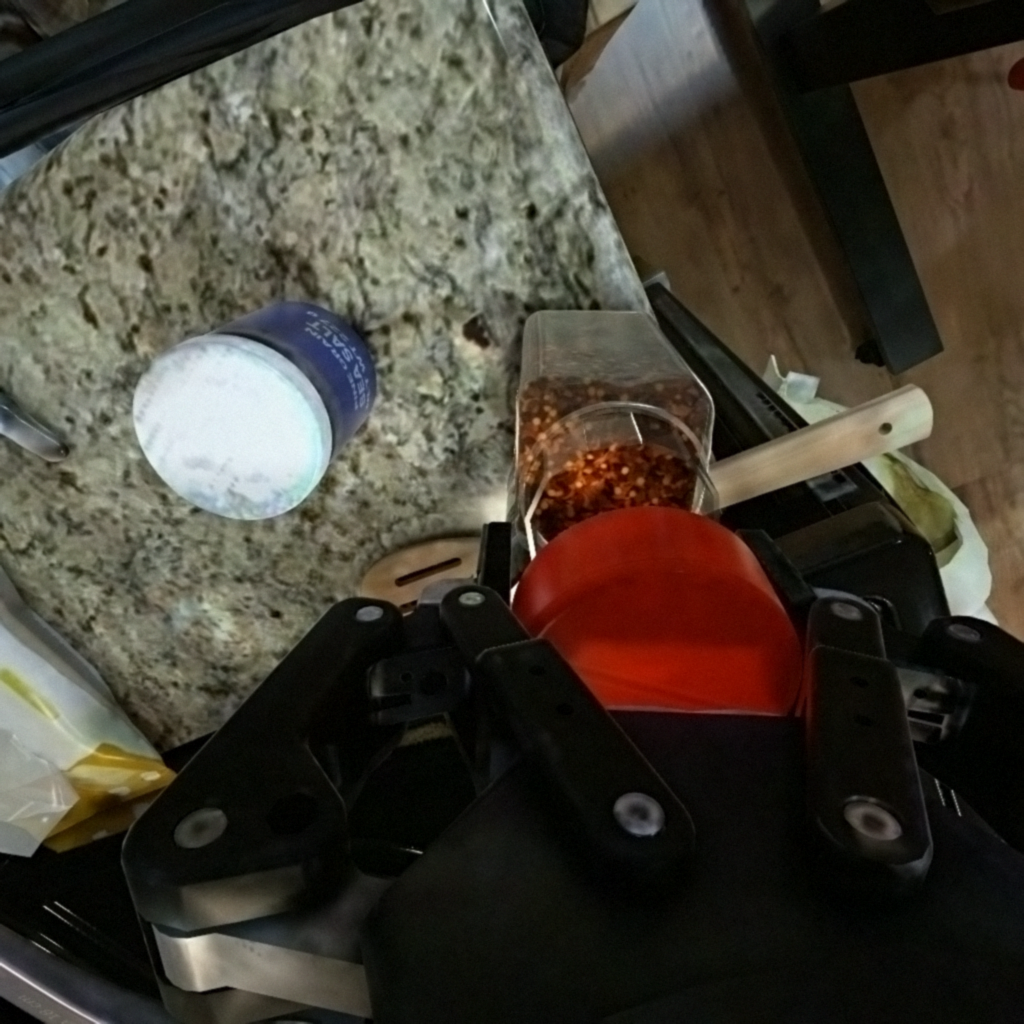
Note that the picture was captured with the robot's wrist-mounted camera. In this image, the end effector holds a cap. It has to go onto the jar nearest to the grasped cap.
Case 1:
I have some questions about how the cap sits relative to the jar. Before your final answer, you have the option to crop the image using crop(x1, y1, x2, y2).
crop(400, 350, 840, 790)
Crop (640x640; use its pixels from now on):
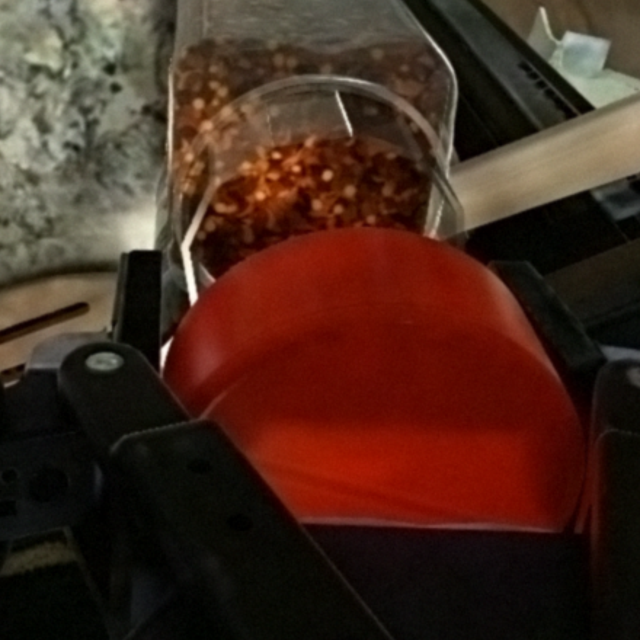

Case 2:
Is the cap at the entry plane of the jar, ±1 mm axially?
No

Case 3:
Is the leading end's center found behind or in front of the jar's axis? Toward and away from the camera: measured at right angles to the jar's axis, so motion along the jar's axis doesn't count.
Behind

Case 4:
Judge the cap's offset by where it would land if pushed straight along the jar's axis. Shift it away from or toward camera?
Toward

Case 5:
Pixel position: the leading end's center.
[345, 390]

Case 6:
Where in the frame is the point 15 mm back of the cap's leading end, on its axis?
[360, 457]

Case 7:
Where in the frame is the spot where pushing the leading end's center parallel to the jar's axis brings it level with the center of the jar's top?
[323, 291]

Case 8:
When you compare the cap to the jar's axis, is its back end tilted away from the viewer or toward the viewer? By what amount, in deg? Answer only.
0 degrees

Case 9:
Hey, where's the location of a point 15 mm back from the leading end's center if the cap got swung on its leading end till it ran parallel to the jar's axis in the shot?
[360, 458]

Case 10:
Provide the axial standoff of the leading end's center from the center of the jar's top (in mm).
28.3

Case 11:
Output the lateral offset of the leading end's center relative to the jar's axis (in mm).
6.2
